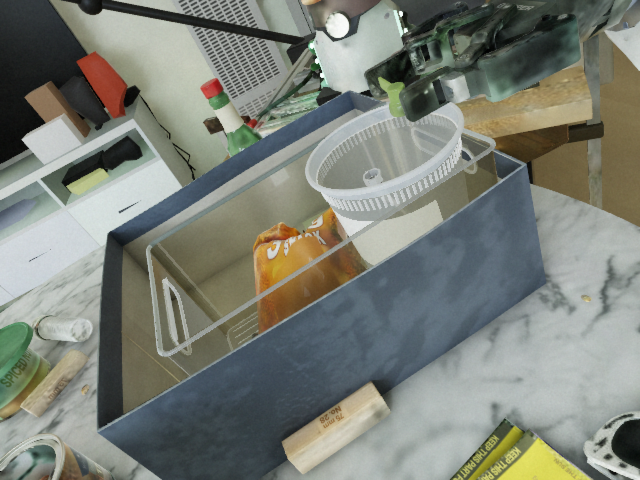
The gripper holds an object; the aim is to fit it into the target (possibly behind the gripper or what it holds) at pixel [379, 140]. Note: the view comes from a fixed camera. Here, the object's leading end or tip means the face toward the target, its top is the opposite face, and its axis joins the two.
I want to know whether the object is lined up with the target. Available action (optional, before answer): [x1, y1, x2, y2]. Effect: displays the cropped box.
[200, 0, 550, 350]
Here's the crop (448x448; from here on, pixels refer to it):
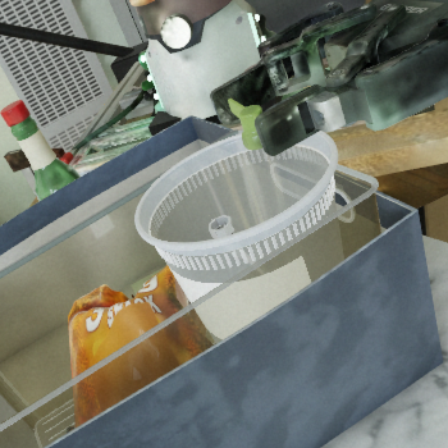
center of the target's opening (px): [229, 180]
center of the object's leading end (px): [259, 144]
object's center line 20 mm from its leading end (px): [250, 112]
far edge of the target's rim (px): [218, 142]
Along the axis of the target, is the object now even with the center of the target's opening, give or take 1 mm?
yes
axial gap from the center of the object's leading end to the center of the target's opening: 0 mm
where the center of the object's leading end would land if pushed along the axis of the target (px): [259, 144]
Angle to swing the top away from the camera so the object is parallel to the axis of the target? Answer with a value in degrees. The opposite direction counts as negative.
+1
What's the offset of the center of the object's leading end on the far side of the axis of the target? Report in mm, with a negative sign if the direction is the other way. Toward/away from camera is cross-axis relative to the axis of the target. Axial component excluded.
+29
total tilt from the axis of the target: 2°
